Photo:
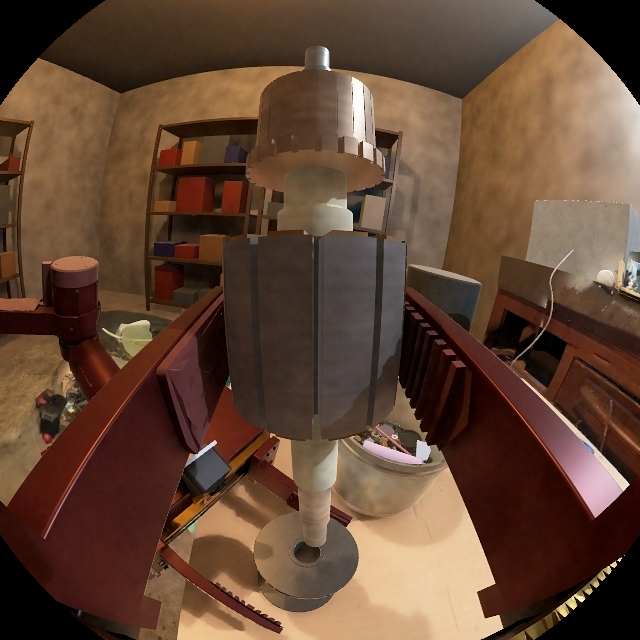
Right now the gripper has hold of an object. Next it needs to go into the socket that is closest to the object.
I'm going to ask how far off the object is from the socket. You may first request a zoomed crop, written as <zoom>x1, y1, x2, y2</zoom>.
<zoom>250, 480, 350, 580</zoom>
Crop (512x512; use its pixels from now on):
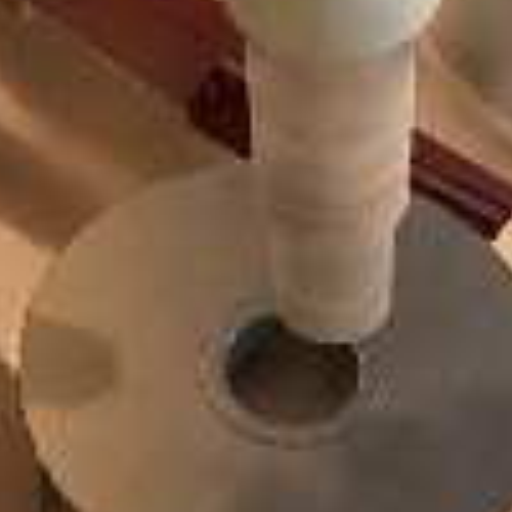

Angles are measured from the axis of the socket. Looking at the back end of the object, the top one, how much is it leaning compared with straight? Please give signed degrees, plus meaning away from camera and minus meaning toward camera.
+5°

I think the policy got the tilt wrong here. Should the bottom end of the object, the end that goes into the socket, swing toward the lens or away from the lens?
away

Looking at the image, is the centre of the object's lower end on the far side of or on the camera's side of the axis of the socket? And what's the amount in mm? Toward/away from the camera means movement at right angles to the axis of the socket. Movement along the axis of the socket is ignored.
camera's side, 2 mm

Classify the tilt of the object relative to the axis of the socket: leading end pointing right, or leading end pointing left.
right

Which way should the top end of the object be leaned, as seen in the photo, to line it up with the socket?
Right
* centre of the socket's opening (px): (292, 368)
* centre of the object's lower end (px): (333, 304)
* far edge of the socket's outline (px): (310, 315)
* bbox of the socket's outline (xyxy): [224, 312, 359, 425]
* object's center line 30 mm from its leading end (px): (331, 113)
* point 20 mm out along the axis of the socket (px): (314, 300)
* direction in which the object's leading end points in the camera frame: [-0.01, 0.98, 0.21]
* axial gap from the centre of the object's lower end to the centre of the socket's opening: 24 mm
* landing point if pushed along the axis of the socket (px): (303, 386)
